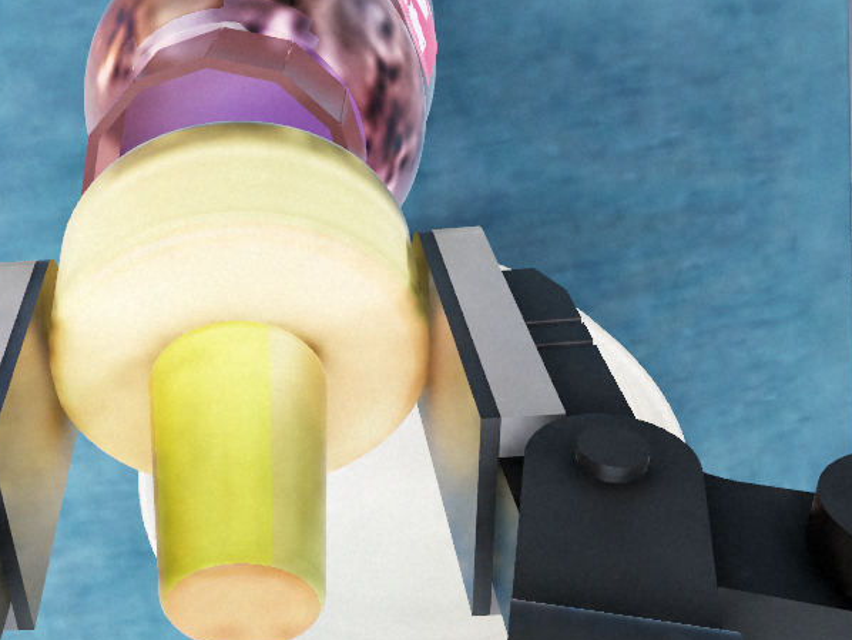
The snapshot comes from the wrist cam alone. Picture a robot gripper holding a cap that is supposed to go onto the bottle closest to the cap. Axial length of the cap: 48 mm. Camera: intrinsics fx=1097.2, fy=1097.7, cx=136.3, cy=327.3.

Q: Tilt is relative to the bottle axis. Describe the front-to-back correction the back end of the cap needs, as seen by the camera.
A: Leaning toward the camera
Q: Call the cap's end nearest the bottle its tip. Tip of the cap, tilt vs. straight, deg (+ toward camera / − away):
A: 12°
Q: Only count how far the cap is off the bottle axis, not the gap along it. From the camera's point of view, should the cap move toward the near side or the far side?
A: Toward the near side.
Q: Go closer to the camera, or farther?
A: Closer.
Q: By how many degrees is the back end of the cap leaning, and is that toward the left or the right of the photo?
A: 13°, toward the right.
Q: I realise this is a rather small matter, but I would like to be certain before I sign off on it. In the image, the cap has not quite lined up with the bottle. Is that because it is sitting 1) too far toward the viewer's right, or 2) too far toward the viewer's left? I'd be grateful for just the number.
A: 1
